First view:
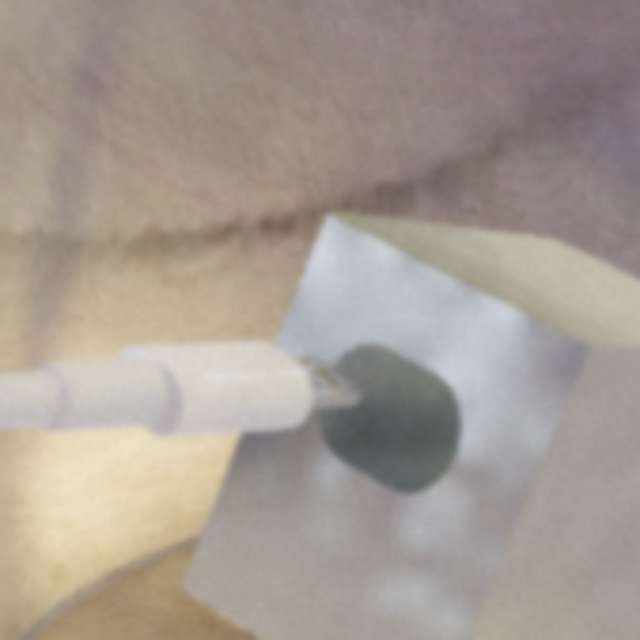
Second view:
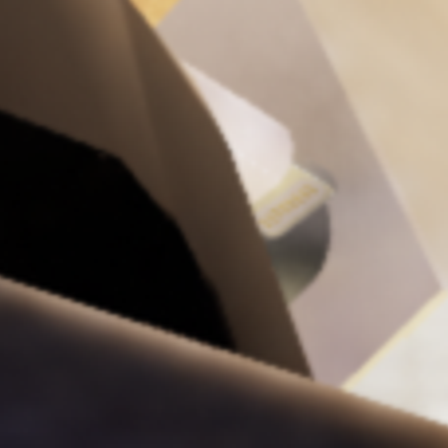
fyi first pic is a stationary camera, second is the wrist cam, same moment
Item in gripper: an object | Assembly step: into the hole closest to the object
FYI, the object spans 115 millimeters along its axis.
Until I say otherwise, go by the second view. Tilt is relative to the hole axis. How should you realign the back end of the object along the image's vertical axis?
Tilt it down
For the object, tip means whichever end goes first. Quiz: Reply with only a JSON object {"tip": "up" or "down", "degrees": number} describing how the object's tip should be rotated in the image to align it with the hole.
{"tip": "up", "degrees": 14.9}
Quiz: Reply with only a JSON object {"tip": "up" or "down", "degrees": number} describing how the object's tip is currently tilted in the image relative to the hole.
{"tip": "down", "degrees": 14.9}
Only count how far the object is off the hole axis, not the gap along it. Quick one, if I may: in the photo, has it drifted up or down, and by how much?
Up, 2.8 mm
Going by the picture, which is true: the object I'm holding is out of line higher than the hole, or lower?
higher
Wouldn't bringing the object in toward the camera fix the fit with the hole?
No
